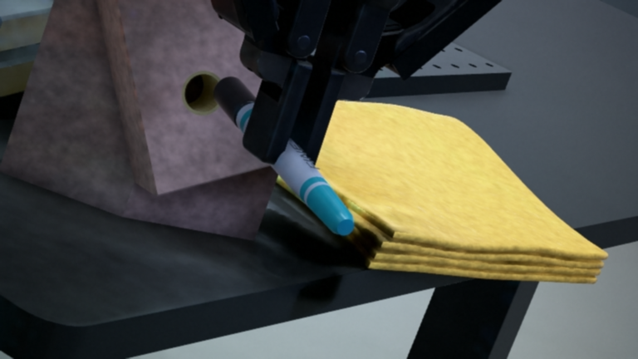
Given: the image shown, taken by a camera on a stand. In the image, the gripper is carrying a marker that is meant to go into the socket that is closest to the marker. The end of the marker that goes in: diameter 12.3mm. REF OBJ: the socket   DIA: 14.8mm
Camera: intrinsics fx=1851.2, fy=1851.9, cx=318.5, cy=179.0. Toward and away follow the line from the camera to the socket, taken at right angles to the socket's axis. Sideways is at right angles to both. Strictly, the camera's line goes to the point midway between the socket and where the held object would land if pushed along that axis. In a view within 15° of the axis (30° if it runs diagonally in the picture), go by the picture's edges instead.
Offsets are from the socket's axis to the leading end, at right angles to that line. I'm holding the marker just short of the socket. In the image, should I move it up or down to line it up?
down
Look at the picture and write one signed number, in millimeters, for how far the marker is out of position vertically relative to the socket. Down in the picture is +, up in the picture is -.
-4.7 mm
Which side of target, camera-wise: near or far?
Far.
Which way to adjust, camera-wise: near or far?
Near.
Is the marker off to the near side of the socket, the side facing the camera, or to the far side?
far
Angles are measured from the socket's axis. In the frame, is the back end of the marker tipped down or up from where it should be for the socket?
down
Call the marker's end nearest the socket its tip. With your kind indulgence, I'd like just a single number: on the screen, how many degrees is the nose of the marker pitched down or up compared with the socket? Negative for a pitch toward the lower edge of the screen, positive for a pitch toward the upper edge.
+13.3°
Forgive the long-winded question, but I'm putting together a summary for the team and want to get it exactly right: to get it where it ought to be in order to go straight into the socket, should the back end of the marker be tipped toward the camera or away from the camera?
Toward
